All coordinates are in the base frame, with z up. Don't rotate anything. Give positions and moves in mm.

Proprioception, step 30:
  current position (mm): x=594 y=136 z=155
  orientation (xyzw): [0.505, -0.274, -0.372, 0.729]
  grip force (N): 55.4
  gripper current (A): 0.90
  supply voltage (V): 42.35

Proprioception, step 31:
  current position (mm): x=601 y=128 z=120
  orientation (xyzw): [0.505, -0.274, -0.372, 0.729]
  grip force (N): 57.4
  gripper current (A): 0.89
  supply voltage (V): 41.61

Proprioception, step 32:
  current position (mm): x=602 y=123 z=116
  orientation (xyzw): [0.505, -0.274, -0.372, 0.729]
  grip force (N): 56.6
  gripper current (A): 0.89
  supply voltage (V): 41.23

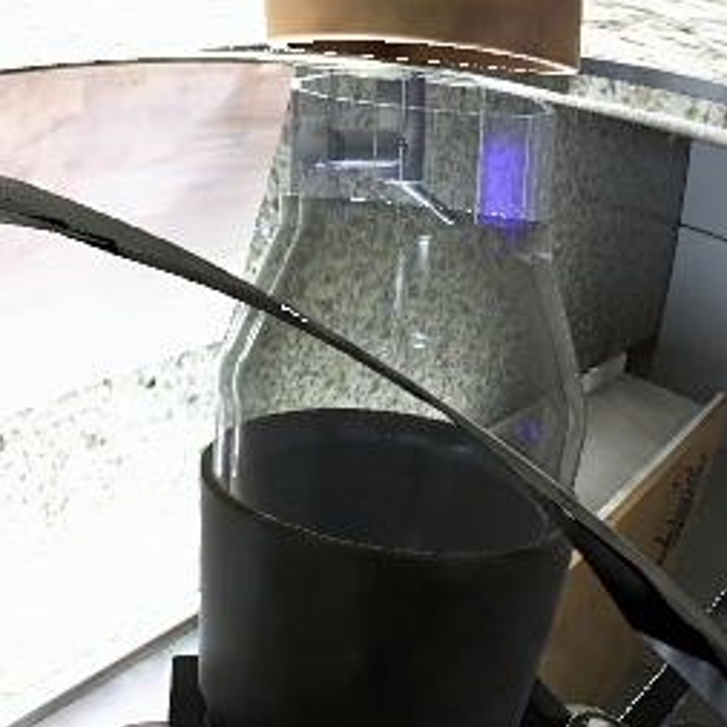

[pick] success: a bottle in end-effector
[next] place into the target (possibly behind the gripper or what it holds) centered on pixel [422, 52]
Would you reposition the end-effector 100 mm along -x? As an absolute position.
x=502 y=123 z=116

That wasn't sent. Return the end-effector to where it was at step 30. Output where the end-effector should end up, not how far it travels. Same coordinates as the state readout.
x=594 y=136 z=155
